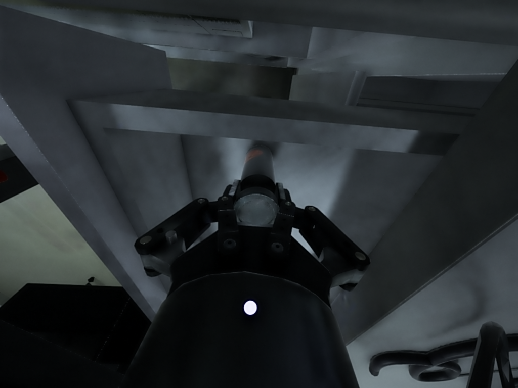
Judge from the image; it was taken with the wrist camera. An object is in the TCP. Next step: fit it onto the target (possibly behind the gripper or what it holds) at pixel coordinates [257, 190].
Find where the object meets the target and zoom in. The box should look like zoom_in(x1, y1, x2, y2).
zoom_in(190, 160, 290, 260)
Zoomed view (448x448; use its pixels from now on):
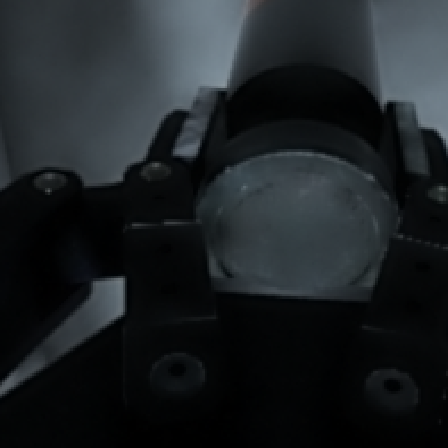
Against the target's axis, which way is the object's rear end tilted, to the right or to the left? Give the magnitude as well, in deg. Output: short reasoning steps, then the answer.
Leading end at (297, 204)
10 mm back along its center line: (295, 233)
If it were straight, that would be at (295, 236)
The difference has a component of 0.2 px to the left
At about 5.08 px/mm, that's 0.2 / 5.08 = 0.0 mm
Its rear end leans asin(0.0 / 10) = 0° that way
So: 0 degrees
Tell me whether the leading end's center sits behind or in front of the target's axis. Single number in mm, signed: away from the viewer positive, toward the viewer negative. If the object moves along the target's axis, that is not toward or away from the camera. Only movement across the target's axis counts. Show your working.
Leading end at (297, 204), target at (302, 137)
Gap along the axis ≈ 28.2 mm
Pushed straight on, it lands at (300, 129)
Its miss has a component of 7.2 px toward the viewer
Scale that way ≈ 3.44 px/mm
Offset = 7.2 / 3.44 = 2.1 mm
So: -2.1
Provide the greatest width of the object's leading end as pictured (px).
196
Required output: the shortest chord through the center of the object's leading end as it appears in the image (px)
158
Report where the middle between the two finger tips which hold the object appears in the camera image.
(303, 125)
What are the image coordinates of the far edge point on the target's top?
(299, 202)
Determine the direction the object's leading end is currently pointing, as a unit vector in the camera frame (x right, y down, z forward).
[0.01, -0.52, 0.85]
